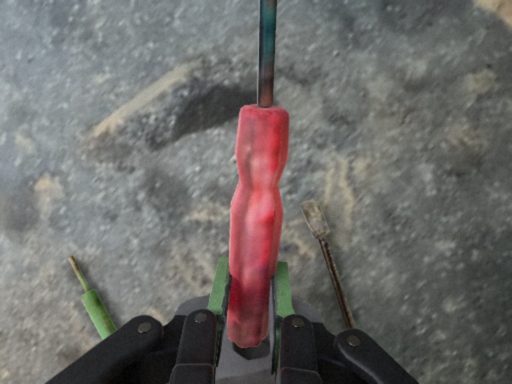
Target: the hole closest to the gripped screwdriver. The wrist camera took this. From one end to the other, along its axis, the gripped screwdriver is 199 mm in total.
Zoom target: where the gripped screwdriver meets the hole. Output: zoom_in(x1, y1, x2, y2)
zoom_in(120, 164, 340, 384)
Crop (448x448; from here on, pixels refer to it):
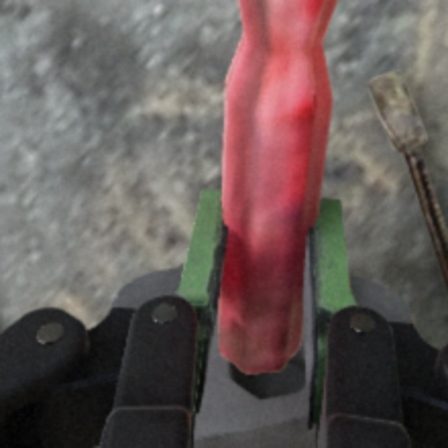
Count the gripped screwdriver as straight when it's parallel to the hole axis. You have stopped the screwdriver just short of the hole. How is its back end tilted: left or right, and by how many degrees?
Right, 8°
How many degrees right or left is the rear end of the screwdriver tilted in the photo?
8° right.
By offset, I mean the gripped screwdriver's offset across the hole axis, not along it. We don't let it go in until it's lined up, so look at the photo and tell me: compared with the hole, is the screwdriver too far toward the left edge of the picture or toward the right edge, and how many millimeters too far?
Toward the left edge, 3.6 mm
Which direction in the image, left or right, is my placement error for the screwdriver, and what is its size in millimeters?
Left, 3.6 mm
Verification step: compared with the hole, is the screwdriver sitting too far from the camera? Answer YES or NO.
NO
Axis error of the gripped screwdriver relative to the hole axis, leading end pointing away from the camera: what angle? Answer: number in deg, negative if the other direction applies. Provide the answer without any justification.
-2
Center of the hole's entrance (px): (272, 351)
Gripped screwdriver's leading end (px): (258, 340)
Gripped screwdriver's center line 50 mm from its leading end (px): (268, 199)
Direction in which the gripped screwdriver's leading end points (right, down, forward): [-0.06, 0.90, 0.44]
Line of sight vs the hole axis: 34°
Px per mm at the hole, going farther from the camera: 3.0
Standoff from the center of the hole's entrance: 20.2 mm
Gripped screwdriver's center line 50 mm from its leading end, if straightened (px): (238, 207)
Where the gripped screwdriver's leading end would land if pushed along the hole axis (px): (265, 383)
